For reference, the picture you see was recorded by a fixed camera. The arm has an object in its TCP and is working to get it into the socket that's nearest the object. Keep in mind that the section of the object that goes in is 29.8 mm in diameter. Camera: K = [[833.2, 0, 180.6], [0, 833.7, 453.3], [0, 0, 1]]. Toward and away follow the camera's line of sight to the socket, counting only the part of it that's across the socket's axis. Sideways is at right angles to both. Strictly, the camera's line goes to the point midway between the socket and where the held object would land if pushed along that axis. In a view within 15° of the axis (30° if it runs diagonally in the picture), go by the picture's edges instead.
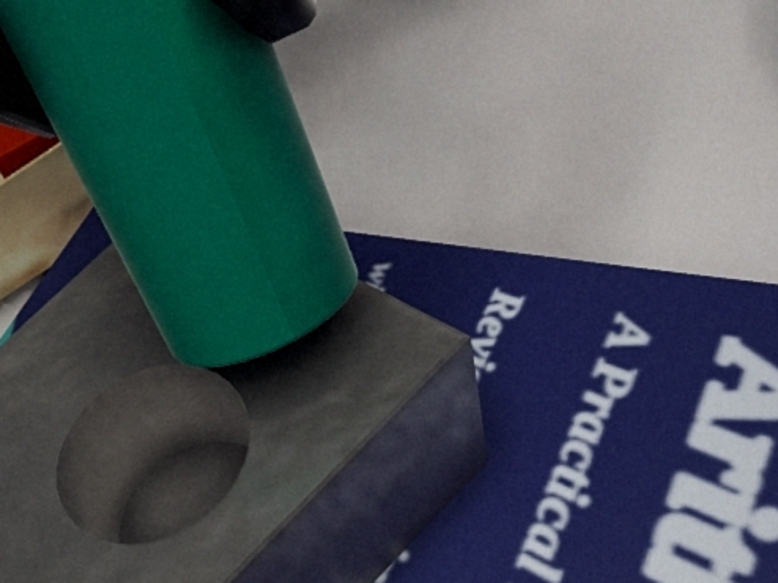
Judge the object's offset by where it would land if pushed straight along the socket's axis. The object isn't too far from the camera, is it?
Yes, it is.
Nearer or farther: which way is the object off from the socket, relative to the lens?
Farther
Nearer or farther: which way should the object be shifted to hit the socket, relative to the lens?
Nearer
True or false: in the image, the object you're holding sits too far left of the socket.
False
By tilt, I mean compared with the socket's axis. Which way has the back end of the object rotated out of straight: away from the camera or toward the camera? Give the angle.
Away from the camera, 24°
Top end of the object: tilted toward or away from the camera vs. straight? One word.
away
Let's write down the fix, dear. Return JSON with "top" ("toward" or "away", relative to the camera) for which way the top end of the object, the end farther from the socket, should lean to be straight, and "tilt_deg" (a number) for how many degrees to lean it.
{"top": "toward", "tilt_deg": 24}
